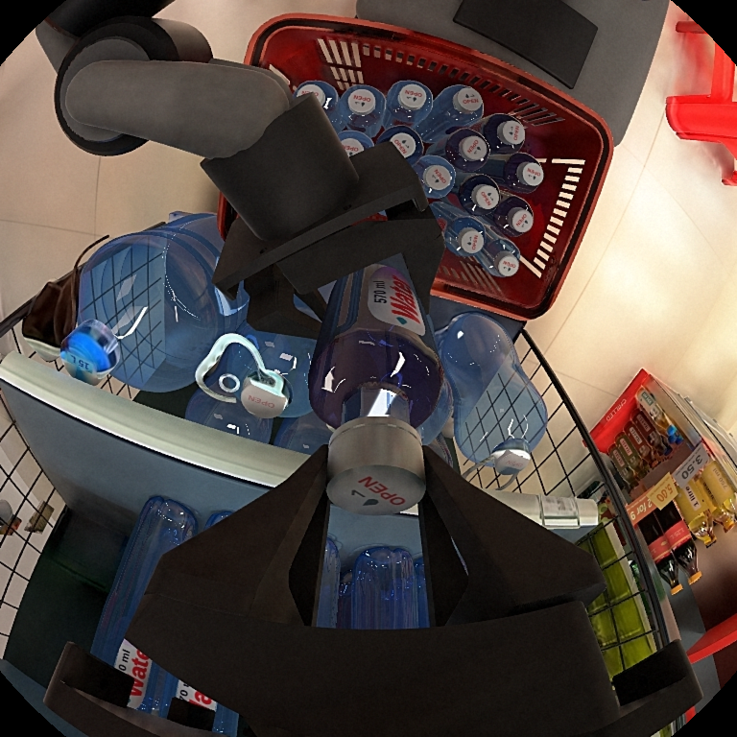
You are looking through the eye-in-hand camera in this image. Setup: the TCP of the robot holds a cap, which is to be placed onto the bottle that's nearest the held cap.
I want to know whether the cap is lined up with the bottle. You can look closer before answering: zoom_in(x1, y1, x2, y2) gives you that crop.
zoom_in(310, 360, 470, 520)
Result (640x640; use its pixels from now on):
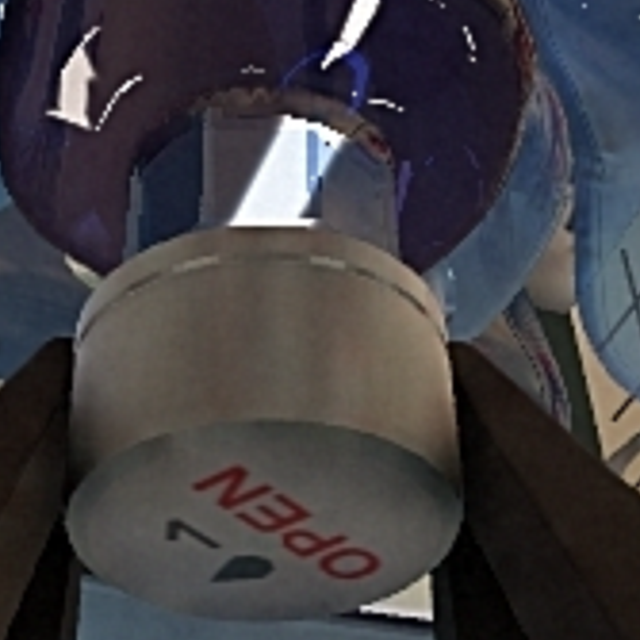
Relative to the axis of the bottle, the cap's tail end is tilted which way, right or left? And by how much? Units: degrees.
0°
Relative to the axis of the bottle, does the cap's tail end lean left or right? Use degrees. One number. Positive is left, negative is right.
0
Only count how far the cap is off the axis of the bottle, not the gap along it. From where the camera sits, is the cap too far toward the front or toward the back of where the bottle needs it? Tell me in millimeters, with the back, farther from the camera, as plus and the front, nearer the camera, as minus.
-2.0 mm
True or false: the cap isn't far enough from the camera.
True
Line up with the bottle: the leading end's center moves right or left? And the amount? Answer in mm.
Right, 0.2 mm
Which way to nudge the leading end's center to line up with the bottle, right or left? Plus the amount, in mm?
Right, 0.2 mm
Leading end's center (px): (261, 349)
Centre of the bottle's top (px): (262, 319)
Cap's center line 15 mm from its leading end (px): (263, 492)
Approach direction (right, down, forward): [0.01, -0.58, 0.82]
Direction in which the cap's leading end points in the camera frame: [0.00, -0.60, 0.80]
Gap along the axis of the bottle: 5.4 mm
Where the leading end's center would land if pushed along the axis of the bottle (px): (260, 304)
